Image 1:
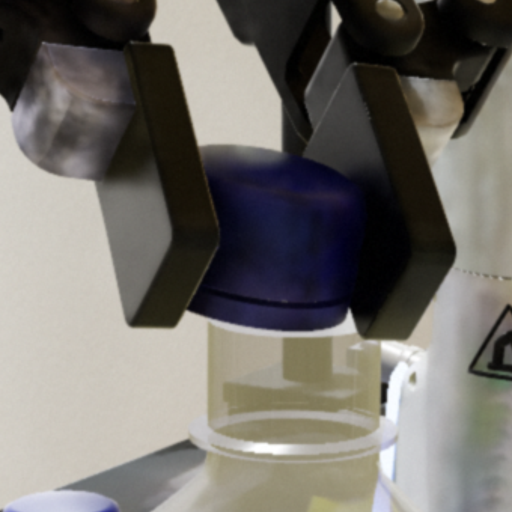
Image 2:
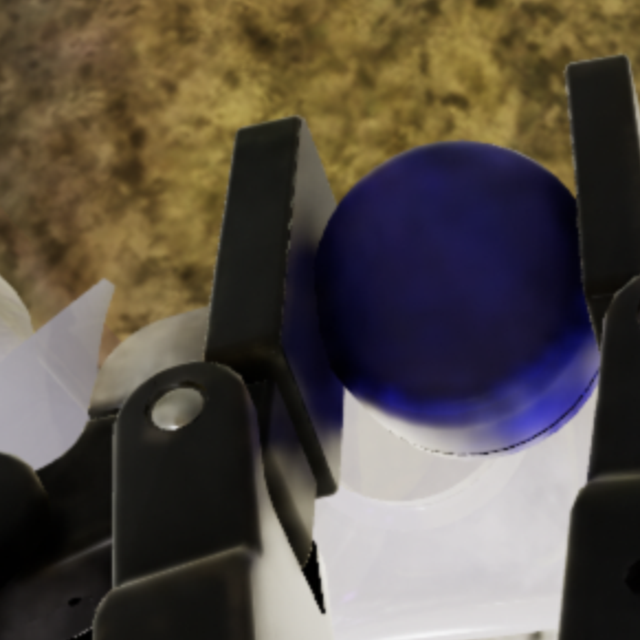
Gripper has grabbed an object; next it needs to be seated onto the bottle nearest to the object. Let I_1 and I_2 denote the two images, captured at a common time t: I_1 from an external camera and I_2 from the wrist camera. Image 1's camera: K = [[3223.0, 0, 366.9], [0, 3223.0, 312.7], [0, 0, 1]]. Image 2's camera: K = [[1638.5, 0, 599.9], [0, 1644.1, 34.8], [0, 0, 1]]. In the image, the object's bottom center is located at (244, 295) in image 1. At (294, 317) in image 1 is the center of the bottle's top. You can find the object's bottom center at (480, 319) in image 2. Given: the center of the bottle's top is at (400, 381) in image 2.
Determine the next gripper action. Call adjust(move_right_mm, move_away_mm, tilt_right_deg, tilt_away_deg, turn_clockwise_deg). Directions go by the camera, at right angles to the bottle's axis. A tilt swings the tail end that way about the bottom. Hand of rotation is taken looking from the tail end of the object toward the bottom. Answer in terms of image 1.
adjust(7.4, 8.2, -11, 5, 0)

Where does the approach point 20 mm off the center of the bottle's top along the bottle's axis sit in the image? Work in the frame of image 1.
(294, 185)

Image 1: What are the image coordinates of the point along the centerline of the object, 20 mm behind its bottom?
(269, 165)

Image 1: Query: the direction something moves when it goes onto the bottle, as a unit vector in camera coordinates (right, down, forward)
[0.00, 0.98, 0.21]

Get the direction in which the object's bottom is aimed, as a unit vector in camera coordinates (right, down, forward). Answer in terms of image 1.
[-0.19, 0.94, 0.28]

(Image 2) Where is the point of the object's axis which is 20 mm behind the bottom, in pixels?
(444, 272)

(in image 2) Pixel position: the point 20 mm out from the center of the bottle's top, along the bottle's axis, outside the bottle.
(387, 366)

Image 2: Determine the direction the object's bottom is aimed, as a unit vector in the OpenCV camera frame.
[0.11, 0.40, 0.91]

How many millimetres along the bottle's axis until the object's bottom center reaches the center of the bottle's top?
5 mm

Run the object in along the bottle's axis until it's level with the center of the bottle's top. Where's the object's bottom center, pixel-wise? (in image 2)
(481, 324)

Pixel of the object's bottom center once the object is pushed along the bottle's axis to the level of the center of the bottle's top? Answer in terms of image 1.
(244, 329)

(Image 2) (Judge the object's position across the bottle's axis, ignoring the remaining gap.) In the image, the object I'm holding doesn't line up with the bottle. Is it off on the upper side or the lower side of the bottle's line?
upper

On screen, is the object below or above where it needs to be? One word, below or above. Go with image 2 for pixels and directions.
above
